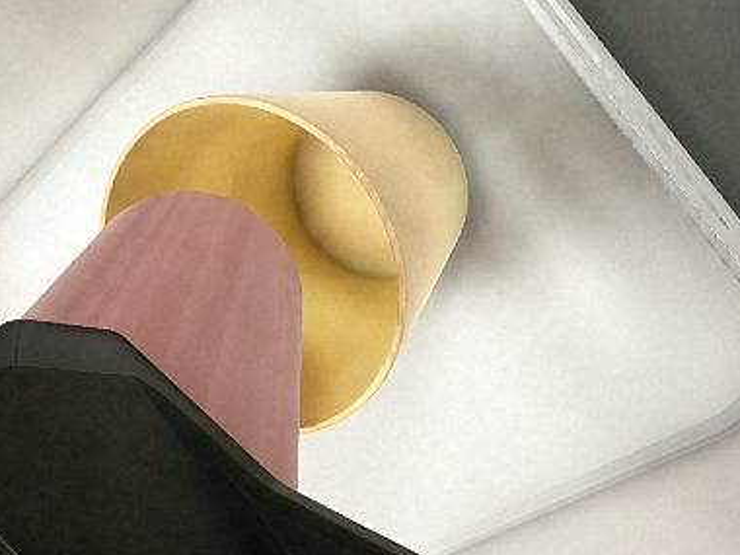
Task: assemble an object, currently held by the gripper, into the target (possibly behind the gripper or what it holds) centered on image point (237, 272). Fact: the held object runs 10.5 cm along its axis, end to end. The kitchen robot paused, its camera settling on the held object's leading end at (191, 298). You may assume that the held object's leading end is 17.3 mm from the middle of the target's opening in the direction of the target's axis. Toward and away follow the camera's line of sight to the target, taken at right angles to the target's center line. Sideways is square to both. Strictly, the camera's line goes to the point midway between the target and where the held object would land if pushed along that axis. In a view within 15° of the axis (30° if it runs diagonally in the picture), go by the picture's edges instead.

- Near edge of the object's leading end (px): (278, 232)
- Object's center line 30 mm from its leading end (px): (165, 362)
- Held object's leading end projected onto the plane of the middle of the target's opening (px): (237, 270)
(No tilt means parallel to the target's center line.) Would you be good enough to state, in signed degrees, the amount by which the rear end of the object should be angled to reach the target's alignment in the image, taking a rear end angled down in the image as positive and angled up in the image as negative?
-12.7°
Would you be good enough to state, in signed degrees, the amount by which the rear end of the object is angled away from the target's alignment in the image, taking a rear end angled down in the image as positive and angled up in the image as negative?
+12.7°
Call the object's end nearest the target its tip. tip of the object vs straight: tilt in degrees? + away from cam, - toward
+23.9°
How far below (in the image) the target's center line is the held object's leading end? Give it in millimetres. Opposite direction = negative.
0
